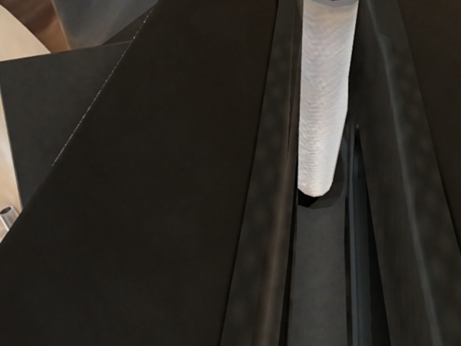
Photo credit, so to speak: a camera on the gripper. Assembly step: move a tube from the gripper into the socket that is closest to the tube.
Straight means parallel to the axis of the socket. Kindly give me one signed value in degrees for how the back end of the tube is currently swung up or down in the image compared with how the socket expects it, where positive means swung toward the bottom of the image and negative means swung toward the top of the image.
-19°

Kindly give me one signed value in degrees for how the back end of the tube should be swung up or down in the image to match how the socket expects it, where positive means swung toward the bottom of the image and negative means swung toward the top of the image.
+19°

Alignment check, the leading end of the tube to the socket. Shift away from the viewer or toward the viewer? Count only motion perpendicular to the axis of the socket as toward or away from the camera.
away

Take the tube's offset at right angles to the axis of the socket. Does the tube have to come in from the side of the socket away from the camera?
No

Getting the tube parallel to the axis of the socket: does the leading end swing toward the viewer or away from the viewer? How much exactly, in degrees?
toward, 7°

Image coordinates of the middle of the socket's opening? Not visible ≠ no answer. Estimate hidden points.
(310, 152)

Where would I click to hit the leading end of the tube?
(310, 169)

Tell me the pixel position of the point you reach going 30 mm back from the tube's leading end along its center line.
(319, 33)

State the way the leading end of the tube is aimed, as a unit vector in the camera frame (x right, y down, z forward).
[-0.04, 0.42, 0.91]

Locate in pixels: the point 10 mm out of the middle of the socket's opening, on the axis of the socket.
(336, 142)

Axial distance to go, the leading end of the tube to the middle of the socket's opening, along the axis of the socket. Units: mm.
2 mm

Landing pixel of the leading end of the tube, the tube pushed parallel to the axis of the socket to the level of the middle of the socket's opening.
(305, 171)

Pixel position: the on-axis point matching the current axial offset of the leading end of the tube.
(316, 150)
